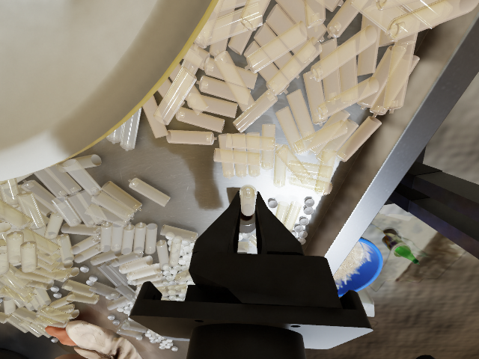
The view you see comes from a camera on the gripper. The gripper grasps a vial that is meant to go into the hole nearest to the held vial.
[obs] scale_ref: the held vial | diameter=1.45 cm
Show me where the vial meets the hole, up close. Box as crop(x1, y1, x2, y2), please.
crop(190, 150, 290, 250)
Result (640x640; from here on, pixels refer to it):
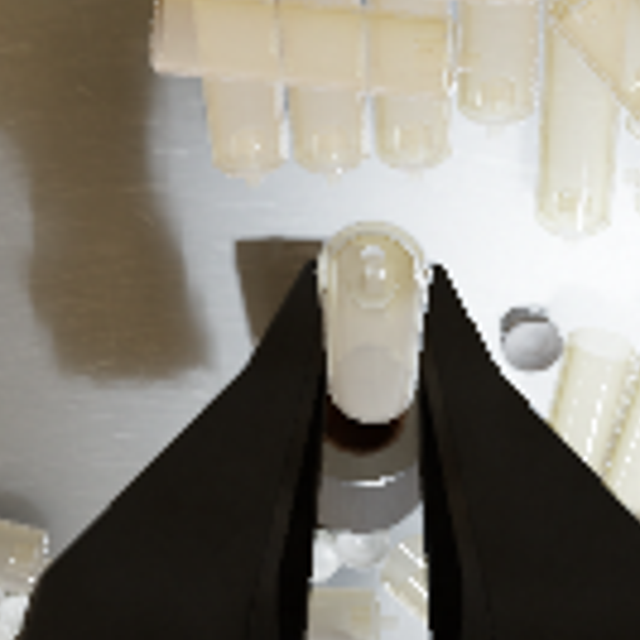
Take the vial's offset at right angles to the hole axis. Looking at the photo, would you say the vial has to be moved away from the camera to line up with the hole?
Yes
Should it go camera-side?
No.
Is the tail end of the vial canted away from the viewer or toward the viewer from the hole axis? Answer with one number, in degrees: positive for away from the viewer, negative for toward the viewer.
-16
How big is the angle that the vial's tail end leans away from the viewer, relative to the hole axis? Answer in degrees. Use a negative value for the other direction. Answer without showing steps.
-16
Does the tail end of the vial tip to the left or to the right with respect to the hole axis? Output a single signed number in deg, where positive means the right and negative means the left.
-1
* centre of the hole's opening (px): (360, 413)
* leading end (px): (372, 380)
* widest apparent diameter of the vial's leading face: 88 px
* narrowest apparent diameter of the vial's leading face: 83 px
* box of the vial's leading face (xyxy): [328, 339, 416, 423]
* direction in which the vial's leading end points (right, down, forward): [0.04, 0.44, 0.90]
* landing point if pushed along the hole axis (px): (369, 446)
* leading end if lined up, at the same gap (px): (361, 346)
